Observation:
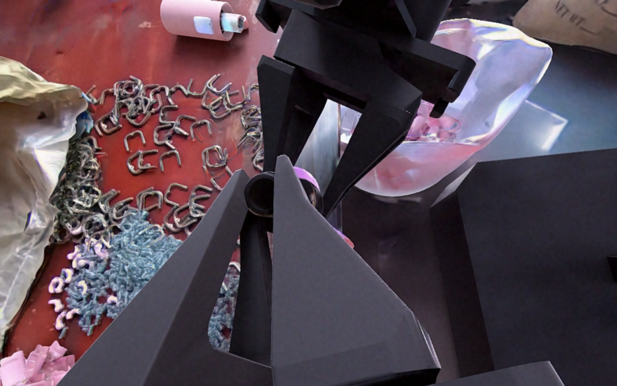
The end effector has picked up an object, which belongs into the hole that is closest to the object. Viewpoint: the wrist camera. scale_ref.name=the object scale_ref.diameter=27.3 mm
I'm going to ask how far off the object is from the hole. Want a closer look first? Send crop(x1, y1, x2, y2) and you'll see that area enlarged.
crop(240, 140, 390, 290)
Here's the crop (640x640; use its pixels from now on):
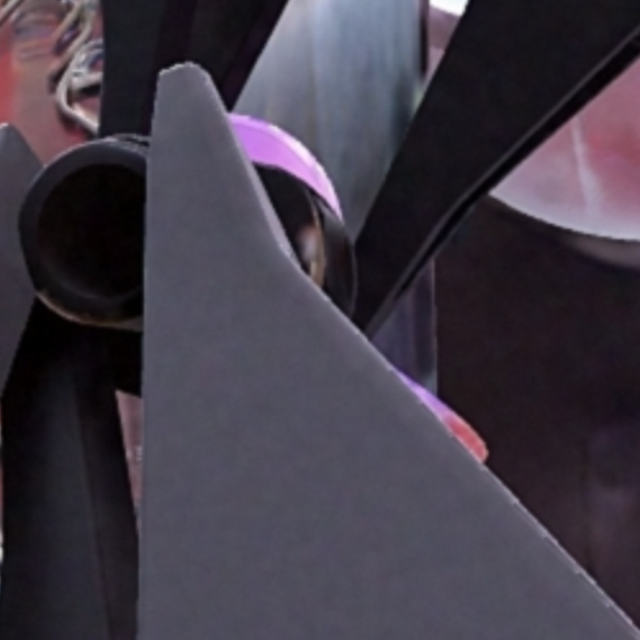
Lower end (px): (243, 281)
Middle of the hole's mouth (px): (215, 232)
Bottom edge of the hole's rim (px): (213, 344)
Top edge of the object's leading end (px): (241, 166)
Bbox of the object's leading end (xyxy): [132, 167, 358, 397]
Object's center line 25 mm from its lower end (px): (191, 262)
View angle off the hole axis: 18°
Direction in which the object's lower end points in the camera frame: [0.17, 0.12, 0.98]
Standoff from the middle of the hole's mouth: 4.0 mm
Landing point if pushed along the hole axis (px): (248, 288)
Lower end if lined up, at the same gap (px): (209, 224)
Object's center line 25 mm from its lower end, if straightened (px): (206, 226)
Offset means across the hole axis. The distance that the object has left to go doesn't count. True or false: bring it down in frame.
False
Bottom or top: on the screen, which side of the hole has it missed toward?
bottom
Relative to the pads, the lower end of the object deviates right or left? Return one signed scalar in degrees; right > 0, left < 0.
0
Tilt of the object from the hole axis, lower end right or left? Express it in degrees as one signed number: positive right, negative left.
+4
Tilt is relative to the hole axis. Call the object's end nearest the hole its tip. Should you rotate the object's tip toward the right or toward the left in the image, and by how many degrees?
Toward the left, 4°
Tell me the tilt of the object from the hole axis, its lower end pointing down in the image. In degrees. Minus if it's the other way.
-8
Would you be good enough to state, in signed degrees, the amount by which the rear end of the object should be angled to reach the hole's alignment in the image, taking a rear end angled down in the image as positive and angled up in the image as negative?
-8°
